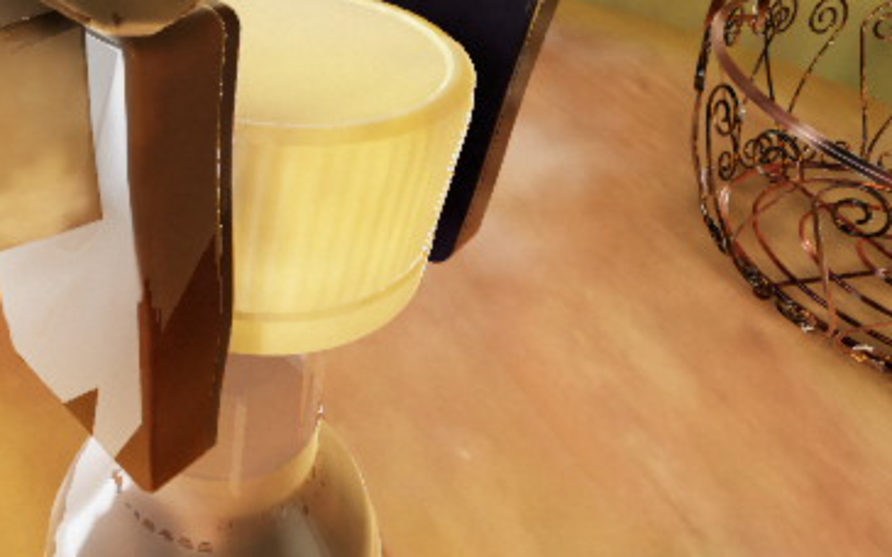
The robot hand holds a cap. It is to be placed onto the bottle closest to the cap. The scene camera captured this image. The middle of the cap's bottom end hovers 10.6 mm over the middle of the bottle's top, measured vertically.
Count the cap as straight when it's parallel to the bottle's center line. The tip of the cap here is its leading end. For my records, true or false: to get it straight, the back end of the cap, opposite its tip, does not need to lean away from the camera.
True

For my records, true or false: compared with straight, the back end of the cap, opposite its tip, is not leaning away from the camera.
False

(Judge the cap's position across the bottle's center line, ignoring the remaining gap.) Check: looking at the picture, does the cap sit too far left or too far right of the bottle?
Too far right

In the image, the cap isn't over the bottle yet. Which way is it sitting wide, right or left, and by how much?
Right, 4.1 mm
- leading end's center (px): (255, 232)
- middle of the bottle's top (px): (212, 305)
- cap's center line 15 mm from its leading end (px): (266, 97)
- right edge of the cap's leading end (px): (421, 242)
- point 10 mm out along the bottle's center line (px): (214, 236)
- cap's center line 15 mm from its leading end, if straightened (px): (266, 99)
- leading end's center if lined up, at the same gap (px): (214, 231)
